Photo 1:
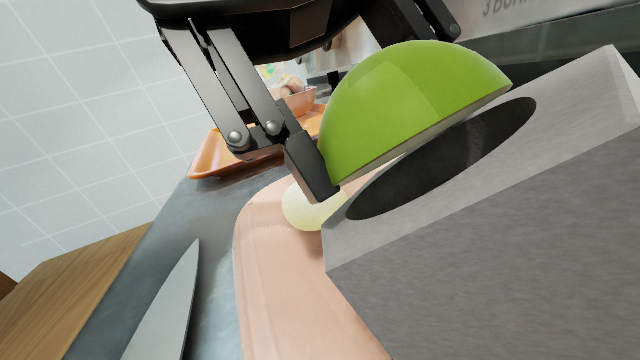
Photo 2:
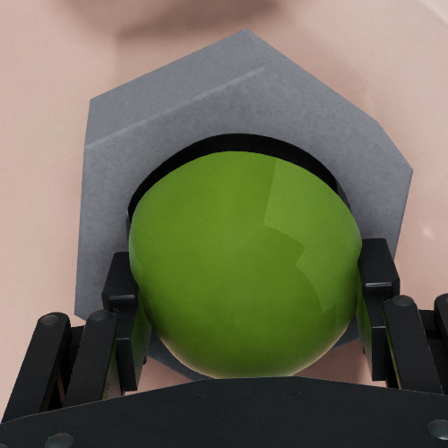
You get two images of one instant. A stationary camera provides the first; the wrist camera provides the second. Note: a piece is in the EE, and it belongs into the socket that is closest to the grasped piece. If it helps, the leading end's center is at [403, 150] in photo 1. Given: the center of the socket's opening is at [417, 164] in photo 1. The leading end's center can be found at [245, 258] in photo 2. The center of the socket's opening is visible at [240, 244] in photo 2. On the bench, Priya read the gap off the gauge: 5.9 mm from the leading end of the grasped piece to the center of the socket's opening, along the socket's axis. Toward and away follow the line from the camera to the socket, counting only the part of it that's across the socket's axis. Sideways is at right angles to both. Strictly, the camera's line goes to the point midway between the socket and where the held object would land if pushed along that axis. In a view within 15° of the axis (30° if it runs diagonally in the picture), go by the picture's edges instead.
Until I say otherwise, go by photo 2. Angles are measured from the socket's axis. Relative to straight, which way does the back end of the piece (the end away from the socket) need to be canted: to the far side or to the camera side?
Camera side

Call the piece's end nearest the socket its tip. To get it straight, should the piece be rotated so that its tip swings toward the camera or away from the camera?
Away from the camera

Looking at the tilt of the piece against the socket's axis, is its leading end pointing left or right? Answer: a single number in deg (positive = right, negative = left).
11

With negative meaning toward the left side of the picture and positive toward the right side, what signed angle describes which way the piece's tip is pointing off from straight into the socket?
+11°

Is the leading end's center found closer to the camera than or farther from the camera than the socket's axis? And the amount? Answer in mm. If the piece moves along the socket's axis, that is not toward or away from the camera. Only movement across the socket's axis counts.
Farther, 1 mm

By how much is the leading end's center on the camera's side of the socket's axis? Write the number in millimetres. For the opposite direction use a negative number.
-1
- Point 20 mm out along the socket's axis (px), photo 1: [377, 113]
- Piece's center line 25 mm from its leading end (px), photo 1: [363, 85]
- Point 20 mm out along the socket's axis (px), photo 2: [250, 288]
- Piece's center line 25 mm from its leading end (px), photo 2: [238, 325]
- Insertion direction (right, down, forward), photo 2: [-0.07, -0.39, 0.92]
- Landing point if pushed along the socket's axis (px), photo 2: [242, 246]
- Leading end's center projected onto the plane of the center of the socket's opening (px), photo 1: [415, 165]
